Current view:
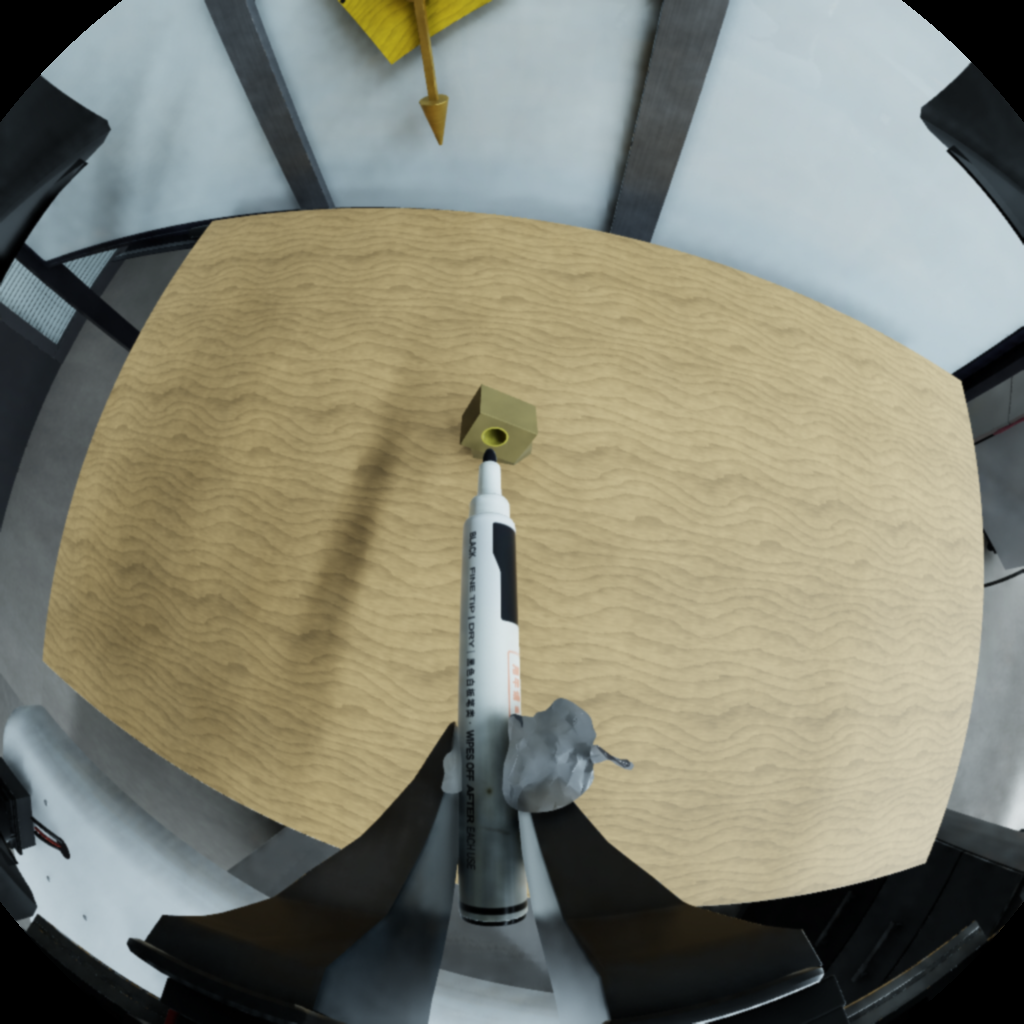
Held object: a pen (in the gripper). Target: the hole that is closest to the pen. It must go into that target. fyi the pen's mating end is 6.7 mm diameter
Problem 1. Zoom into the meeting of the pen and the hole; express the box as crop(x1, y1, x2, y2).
crop(410, 380, 540, 510)
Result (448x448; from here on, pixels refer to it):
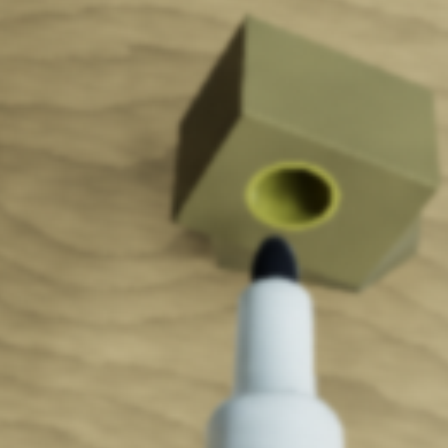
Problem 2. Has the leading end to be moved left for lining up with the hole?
No
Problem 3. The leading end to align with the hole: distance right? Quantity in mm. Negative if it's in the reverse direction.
1.6
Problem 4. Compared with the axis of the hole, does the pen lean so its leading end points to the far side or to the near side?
Near side
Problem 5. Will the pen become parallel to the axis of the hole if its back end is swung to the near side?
Yes
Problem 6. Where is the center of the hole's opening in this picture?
(292, 196)
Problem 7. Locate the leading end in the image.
(275, 238)
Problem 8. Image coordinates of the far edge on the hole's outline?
(292, 224)
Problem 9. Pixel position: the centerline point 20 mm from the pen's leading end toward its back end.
(273, 421)
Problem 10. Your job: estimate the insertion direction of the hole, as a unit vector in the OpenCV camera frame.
[-0.02, -0.81, 0.59]
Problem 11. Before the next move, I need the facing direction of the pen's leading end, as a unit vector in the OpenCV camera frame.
[-0.02, -0.85, 0.53]
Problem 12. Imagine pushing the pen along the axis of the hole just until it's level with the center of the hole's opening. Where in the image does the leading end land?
(276, 194)
